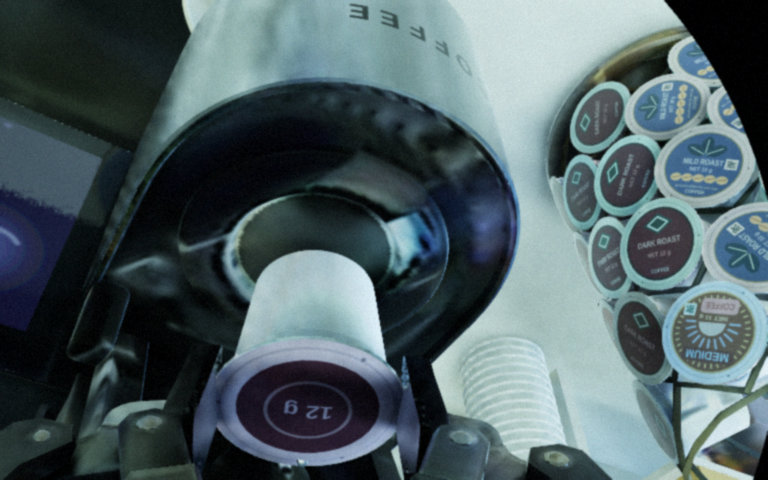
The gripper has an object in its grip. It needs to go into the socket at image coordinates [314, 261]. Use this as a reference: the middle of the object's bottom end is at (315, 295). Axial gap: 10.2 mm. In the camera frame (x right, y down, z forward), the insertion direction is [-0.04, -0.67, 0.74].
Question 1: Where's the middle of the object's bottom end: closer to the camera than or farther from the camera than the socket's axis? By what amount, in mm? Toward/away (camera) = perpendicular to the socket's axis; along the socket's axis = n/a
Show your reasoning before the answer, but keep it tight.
Leading end at (315, 295), socket at (314, 261)
Gap along the axis ≈ 10.2 mm
Pushed straight in, it lands at (316, 272)
Its miss has a component of 10.0 px farther from the camera
Scale that way ≈ 2.26 px/mm
Offset = 10.0 / 2.26 = 4.4 mm
Answer: 4.4 mm farther
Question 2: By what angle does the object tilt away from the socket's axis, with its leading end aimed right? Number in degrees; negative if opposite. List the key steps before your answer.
Leading end at (315, 295)
30 mm back along its center line: (311, 368)
If it were straight, that would be at (311, 373)
The difference has a component of 0.4 px left
At about 3.63 px/mm, that's 0.4 / 3.63 = 0.1 mm
Its tail end leans asin(0.1 / 30) = 0° that way
Answer: 0
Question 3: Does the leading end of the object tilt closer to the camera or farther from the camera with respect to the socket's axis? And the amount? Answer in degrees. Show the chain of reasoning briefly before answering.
Leading end at (315, 295)
30 mm back along its center line: (311, 368)
If it were straight, that would be at (311, 373)
The difference has a component of 5.2 px closer to the camera
At about 2.24 px/mm, that's 5.2 / 2.24 = 2.3 mm
Its tail end leans asin(2.3 / 30) = 4° that way, so its leading end points farther from the camera
Answer: 4 degrees farther
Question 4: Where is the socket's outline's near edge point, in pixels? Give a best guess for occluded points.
(317, 193)
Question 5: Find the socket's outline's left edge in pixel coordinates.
(226, 257)
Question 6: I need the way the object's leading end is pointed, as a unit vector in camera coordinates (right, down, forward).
[-0.04, -0.61, 0.79]
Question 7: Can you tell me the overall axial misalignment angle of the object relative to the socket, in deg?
4
